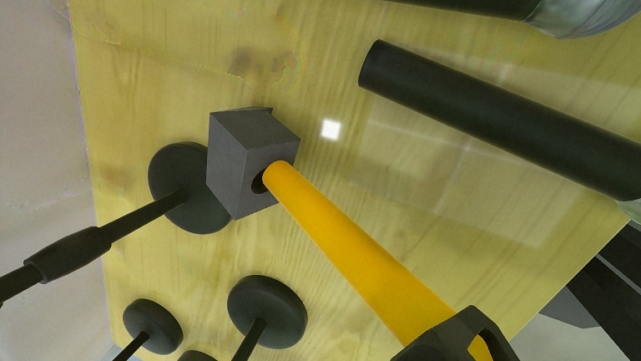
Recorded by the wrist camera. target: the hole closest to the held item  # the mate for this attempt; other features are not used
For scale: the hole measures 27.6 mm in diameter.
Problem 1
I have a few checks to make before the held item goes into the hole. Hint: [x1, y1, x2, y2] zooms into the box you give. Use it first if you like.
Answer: [220, 110, 360, 250]
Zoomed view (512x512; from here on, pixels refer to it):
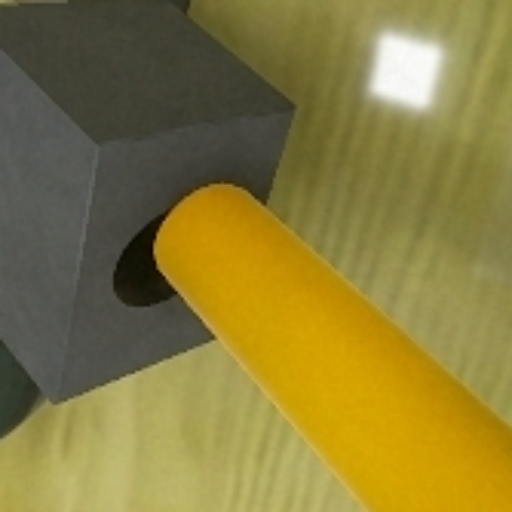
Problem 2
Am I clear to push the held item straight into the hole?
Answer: Not yet. Move the held item 8.7 mm left and 1.8 mm away from the camera. Then push it straight in.
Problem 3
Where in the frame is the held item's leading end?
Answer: (198, 226)
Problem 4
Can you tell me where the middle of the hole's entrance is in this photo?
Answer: (170, 256)
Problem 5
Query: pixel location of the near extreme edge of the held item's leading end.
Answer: (175, 201)
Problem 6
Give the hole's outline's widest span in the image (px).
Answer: 132 px
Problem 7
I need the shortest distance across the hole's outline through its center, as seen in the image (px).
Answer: 74 px
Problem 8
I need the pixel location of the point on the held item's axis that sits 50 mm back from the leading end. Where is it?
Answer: (355, 385)
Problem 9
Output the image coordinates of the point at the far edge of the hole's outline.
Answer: (195, 280)
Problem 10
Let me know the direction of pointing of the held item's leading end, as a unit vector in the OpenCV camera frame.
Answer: [-0.67, -0.61, 0.43]
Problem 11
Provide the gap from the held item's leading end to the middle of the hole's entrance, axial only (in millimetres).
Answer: 0.8 mm
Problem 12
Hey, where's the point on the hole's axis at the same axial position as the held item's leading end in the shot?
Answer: (172, 258)
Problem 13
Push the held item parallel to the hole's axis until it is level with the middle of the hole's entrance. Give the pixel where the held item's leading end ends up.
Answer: (196, 224)
